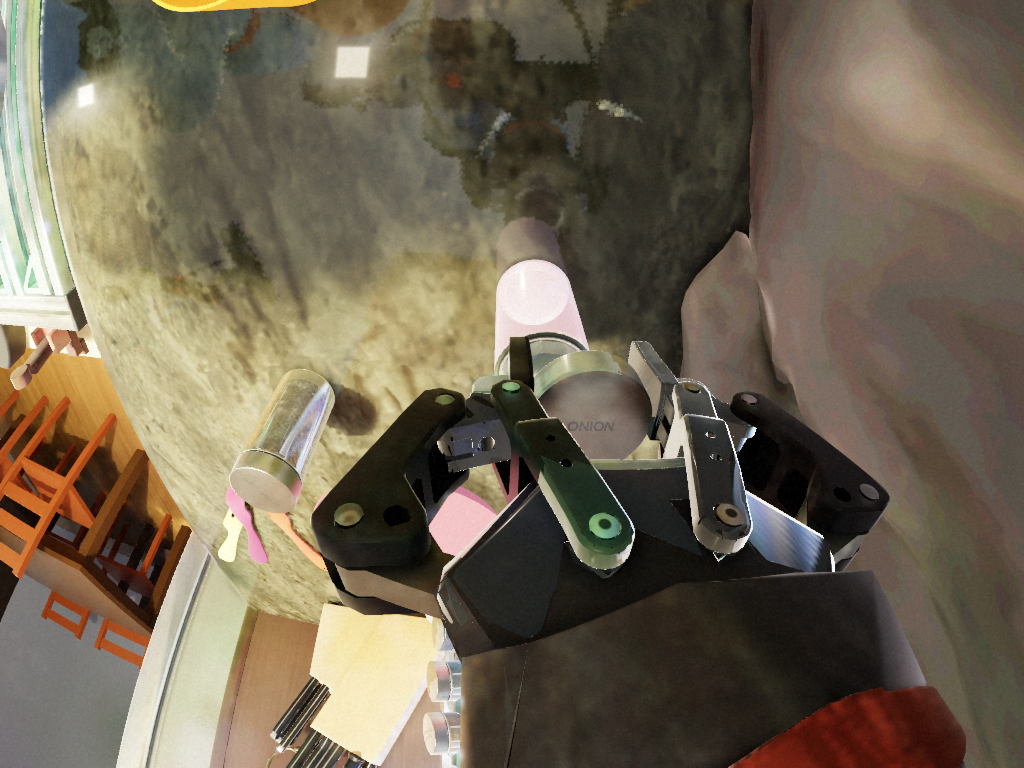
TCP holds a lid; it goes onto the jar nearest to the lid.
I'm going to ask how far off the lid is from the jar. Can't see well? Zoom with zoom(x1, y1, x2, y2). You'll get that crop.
zoom(460, 270, 720, 530)
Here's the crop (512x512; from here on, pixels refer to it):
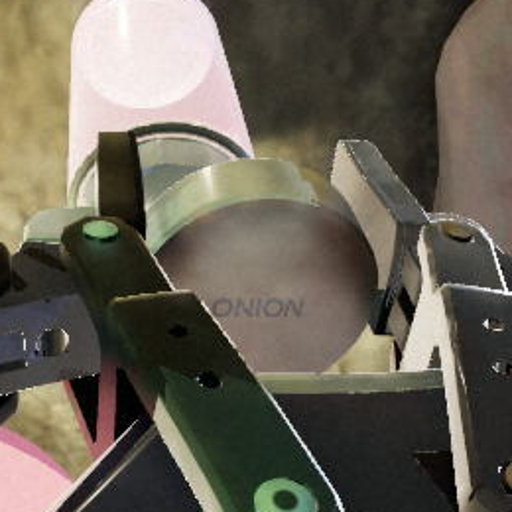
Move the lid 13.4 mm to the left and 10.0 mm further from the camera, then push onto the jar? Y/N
No. Tilt the lid's tail end 2.0 degrees to the left and 6.4 degrees further from the camera, pivoting on its leading end. Then make that move, and push it straight on.
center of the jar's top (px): (170, 236)
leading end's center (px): (244, 264)
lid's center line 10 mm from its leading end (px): (254, 297)
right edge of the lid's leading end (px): (360, 241)
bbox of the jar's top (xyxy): [80, 163, 257, 301]
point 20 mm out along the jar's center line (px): (178, 303)
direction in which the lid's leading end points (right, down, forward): [-0.03, -0.53, 0.85]
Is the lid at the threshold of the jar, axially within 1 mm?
no
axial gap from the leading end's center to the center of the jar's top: 23.2 mm
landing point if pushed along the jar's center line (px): (228, 187)
